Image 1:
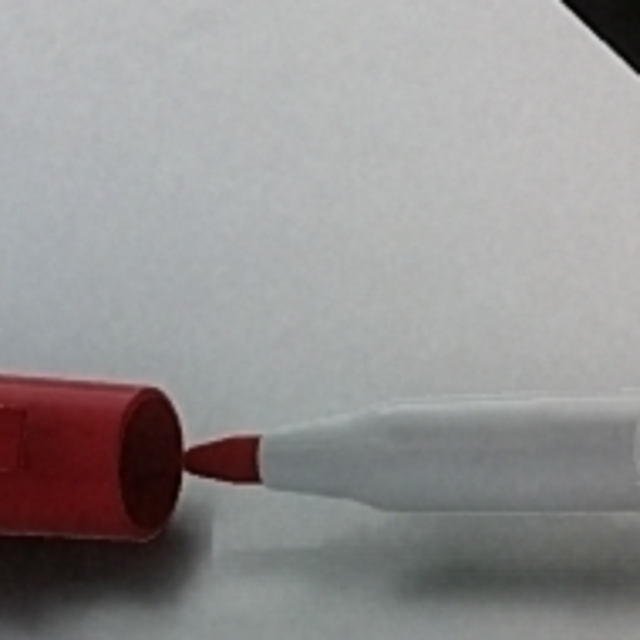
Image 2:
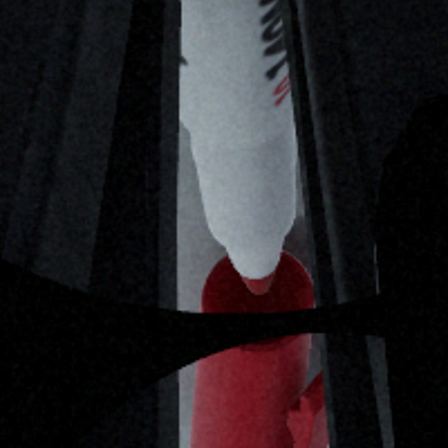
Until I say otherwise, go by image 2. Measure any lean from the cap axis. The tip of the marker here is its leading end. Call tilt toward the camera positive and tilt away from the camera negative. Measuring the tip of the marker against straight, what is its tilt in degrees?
-2.4°

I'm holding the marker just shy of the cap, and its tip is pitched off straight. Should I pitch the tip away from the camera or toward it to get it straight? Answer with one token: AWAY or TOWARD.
TOWARD

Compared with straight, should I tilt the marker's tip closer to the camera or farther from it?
Closer to the camera.

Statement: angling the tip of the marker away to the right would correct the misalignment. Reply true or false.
false

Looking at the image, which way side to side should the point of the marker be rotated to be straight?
Left

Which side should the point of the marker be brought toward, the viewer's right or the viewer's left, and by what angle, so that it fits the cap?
The viewer's left, 5.0°
